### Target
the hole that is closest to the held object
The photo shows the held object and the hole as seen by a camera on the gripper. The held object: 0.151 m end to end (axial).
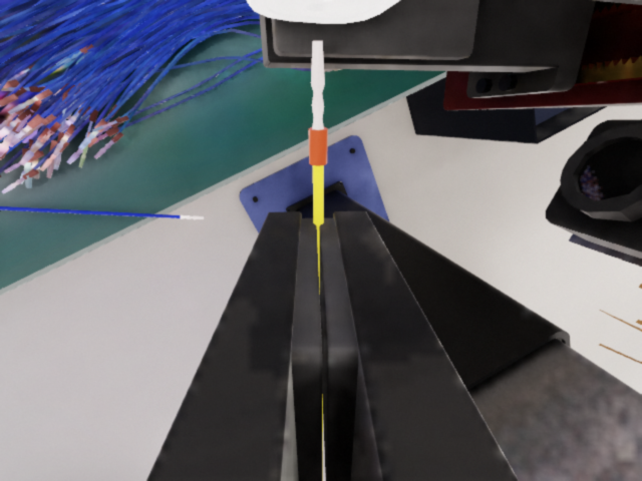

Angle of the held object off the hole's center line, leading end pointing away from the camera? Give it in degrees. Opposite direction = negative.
-10.0

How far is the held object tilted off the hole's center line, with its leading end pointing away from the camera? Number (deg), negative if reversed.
-10.0

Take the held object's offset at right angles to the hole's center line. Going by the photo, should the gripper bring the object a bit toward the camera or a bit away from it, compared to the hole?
A bit toward the camera, 0.6 mm.

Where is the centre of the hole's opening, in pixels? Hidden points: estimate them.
(317, 10)

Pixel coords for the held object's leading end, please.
(317, 40)

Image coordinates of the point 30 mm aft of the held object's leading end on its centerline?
(318, 226)

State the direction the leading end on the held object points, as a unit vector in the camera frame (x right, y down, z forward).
[0.00, -0.85, -0.52]

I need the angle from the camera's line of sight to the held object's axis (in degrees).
88.7 degrees

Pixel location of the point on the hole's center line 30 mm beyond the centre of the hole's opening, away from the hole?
(320, 220)

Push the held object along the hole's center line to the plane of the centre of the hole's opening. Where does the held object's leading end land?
(317, 11)

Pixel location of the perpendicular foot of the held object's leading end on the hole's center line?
(317, 39)
